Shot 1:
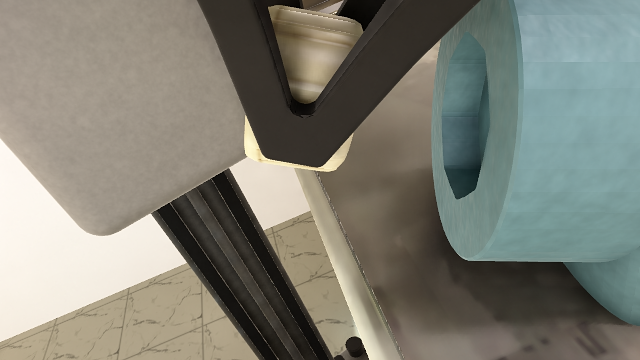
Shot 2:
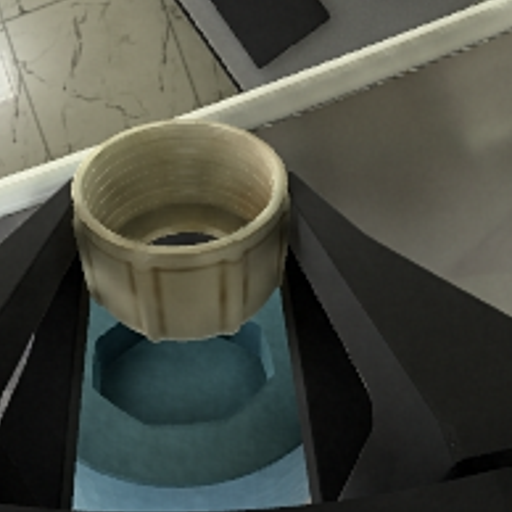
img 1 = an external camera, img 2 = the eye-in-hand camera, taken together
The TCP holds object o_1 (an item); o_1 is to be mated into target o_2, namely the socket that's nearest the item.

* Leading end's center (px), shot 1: (352, 100)
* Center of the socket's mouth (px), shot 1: (461, 118)
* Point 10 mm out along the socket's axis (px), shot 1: (422, 118)
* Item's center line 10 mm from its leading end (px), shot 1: (314, 93)
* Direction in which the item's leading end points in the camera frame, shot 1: [0.99, 0.15, 0.08]
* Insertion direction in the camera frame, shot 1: [1.00, 0.00, -0.04]
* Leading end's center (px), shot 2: (186, 272)
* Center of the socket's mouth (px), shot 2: (181, 357)
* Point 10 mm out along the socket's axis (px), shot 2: (178, 326)
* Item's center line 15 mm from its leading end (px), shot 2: (181, 218)
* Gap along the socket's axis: 28.3 mm
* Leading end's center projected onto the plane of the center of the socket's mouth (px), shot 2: (192, 369)
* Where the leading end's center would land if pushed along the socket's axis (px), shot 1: (461, 99)
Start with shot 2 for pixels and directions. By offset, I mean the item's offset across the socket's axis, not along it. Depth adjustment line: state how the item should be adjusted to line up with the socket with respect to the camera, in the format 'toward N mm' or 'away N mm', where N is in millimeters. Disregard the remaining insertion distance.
away 4.2 mm
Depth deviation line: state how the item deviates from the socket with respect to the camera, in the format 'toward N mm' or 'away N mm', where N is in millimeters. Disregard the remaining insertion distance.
toward 4.2 mm
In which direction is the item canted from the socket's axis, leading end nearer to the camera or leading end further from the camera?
Further
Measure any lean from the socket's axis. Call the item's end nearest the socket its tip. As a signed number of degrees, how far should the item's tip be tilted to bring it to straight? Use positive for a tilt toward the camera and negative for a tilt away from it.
+11°
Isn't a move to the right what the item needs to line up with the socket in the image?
No
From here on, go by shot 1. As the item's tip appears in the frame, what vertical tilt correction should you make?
Tip tilted up
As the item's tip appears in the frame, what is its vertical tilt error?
Tip tilted down
